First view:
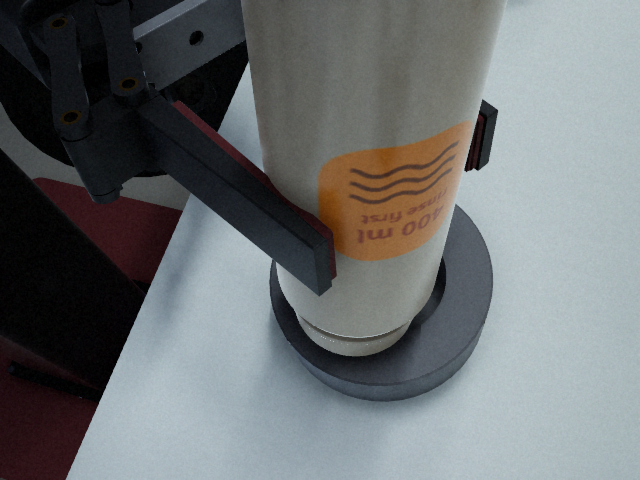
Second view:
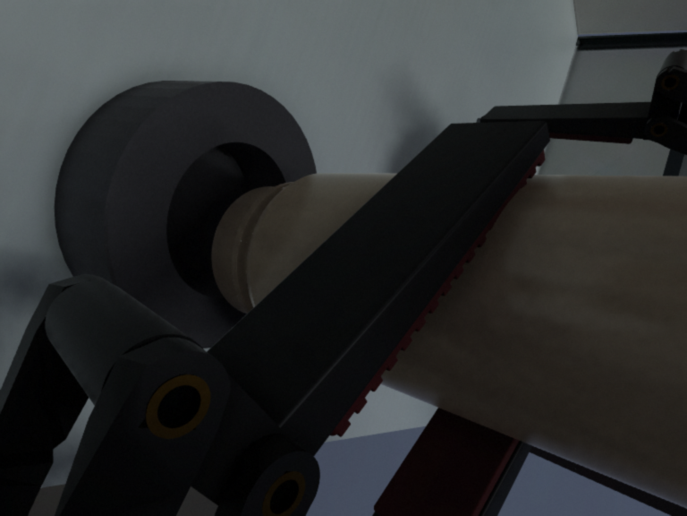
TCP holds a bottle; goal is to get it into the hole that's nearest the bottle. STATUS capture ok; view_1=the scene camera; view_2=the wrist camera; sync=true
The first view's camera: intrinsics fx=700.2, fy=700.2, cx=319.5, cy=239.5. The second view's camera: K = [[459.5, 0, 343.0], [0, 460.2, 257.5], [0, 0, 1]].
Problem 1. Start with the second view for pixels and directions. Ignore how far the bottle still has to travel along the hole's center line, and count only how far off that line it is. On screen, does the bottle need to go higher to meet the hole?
Yes

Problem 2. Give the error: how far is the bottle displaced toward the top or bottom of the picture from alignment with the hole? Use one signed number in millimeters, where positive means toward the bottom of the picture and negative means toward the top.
+6.8 mm

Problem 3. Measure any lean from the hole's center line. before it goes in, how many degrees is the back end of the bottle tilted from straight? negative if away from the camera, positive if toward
+9°

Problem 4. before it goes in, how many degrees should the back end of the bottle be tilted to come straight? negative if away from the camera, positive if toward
-9°

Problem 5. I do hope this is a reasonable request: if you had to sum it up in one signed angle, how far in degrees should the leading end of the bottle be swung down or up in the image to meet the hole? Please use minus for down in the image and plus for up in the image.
+4°

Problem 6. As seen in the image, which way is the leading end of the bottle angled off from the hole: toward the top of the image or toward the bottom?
bottom

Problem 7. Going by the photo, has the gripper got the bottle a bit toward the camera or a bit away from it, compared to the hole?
A bit away from the camera, 14.5 mm.

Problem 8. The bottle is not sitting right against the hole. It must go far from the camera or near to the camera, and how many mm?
Near to the camera, by 14.5 mm.

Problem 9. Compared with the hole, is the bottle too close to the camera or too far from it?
Too far
